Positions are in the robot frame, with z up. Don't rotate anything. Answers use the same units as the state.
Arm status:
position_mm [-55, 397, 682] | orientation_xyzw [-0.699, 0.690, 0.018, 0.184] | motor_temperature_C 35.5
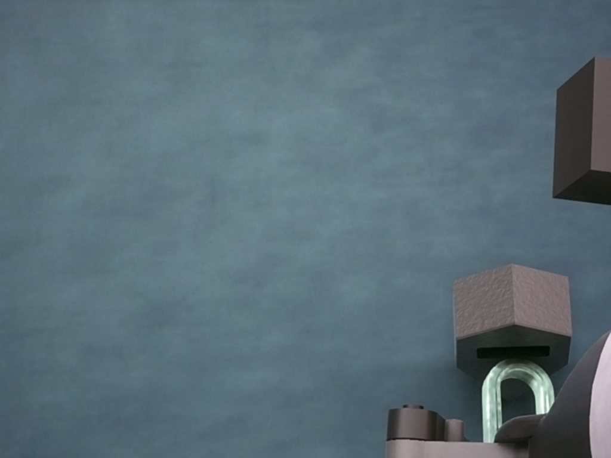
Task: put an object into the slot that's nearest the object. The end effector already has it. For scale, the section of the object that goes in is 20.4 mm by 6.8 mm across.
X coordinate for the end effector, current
-55
